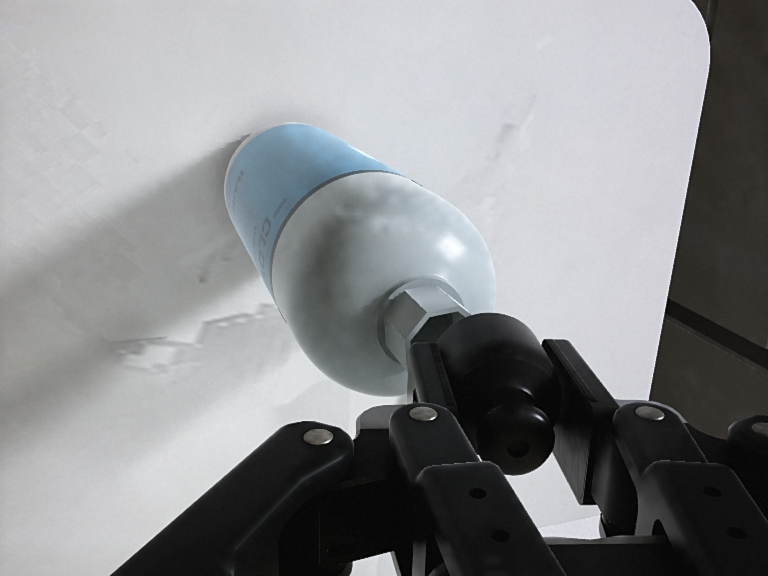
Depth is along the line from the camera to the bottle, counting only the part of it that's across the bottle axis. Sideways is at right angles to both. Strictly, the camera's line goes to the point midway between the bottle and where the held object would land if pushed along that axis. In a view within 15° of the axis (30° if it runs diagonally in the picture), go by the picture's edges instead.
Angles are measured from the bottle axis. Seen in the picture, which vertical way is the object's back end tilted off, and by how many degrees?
Down, 12.0°
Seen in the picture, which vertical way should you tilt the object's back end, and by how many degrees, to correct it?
Up, 12.0°
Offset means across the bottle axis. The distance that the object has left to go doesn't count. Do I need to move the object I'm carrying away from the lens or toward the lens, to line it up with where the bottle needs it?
I need to move it toward the lens.
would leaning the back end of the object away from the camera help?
yes
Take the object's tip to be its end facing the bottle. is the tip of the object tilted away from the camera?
yes
